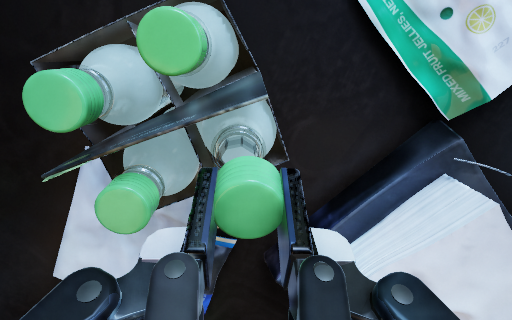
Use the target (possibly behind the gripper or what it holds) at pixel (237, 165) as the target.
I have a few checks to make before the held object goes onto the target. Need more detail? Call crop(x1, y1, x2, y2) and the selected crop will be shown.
crop(190, 130, 300, 240)
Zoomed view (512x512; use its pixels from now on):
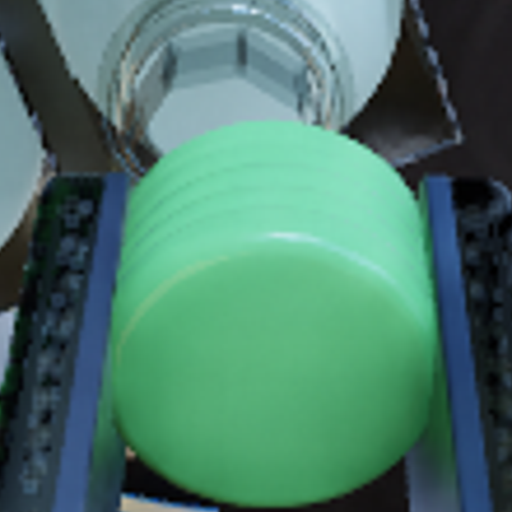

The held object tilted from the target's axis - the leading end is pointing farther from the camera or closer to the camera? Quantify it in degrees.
10° closer

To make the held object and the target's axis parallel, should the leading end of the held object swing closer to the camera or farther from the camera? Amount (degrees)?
10° farther

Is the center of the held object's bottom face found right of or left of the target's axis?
right

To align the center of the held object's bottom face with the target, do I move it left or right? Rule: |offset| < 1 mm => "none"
left
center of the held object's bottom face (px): [271, 250]
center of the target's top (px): [223, 163]
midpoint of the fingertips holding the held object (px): [271, 263]
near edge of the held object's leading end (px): [273, 112]
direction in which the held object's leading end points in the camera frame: [-0.02, -0.48, 0.88]
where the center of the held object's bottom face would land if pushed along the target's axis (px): [268, 165]
